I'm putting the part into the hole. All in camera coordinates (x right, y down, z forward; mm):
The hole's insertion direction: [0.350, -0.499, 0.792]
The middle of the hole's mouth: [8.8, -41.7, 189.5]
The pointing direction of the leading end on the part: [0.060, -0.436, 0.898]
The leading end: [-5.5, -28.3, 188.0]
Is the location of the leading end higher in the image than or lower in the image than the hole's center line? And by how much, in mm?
10 mm lower

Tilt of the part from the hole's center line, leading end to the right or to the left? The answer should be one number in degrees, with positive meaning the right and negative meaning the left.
-17

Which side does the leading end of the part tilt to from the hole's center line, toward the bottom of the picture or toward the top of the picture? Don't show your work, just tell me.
Down

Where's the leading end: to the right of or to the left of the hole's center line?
Left
